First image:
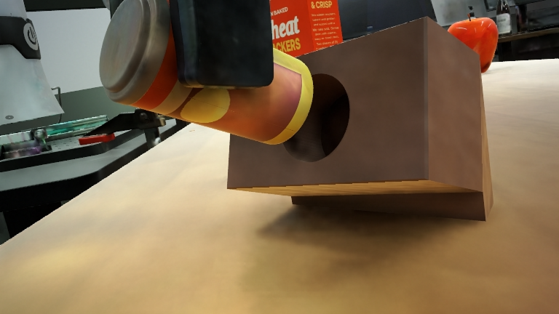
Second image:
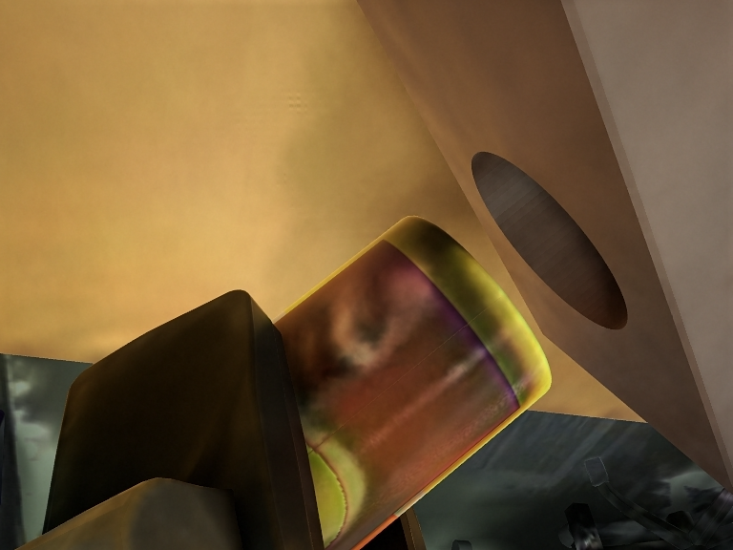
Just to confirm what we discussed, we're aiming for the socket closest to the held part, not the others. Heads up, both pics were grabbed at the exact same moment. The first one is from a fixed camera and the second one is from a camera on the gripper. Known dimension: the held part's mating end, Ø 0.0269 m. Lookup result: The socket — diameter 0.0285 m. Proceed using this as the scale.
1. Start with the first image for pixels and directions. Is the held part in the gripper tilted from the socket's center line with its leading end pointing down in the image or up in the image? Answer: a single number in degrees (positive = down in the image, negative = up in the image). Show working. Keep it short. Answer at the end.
Leading end at (282, 101)
50 mm back along its center line: (122, 42)
If it were straight, that would be at (126, 52)
The difference has a component of 8.0 px up in the image
At about 4.47 px/mm, that's 8.0 / 4.47 = 1.8 mm
Its rear end leans asin(1.8 / 50) = 2° that way, so its leading end points down in the image
Answer: 2
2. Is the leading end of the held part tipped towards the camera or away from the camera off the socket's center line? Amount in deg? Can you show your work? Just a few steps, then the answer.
If it were straight, the held part would be seen about 47° from end-on
It's seen about 51° from end-on
Its rear end leans 51 - 47 = 4° away from the camera, so its leading end points towards the camera
Answer: 4° towards
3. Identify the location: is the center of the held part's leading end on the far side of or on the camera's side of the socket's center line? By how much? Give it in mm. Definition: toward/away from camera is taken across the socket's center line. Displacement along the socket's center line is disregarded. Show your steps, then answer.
The first image: leading end at (282, 101), socket at (312, 117)
The second image: leading end at (477, 300), socket at (543, 242)
Let g be the gap along the axis, d the offset away from the first image's camera, and s the offset downward in the first image
s ≈ -1.9 mm
In the first image it looks 10.1 mm out along the axis: 0.68 g + 0.74 d + 0.01 s = 10.1
In the second image it looks 10.4 mm out along the axis: 0.96 g - 0.24 d + 0.12 s = 10.4
Solving: g = 11.8 mm, d = 2.8 mm
Answer: 2.8 mm to the far side
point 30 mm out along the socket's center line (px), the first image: (239, 95)
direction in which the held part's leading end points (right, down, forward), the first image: [0.73, 0.19, 0.65]
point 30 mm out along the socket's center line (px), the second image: (359, 389)
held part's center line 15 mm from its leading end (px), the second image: (380, 377)
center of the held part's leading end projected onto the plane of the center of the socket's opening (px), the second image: (551, 240)
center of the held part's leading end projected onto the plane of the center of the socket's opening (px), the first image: (307, 110)
